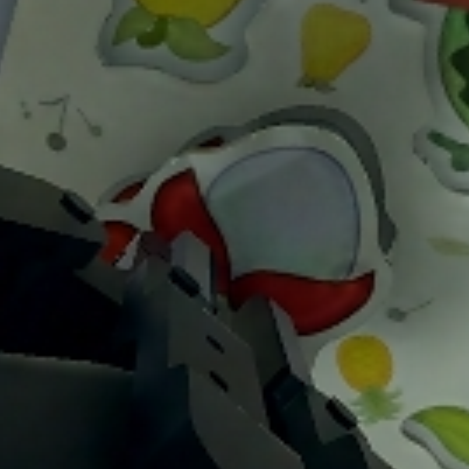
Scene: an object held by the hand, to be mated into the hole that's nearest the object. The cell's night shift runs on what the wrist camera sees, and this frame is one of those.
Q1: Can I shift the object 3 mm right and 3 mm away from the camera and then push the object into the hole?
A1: Not yet. Tilt the object's rear end 3.3° left and 5.6° away from the camera, pivoting on its leading end. Then make that move, and slide it straight in.
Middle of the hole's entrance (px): [238, 251]
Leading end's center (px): [214, 291]
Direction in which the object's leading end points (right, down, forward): [0.11, -0.27, 0.96]
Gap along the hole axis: 26 mm
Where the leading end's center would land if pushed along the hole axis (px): [228, 237]
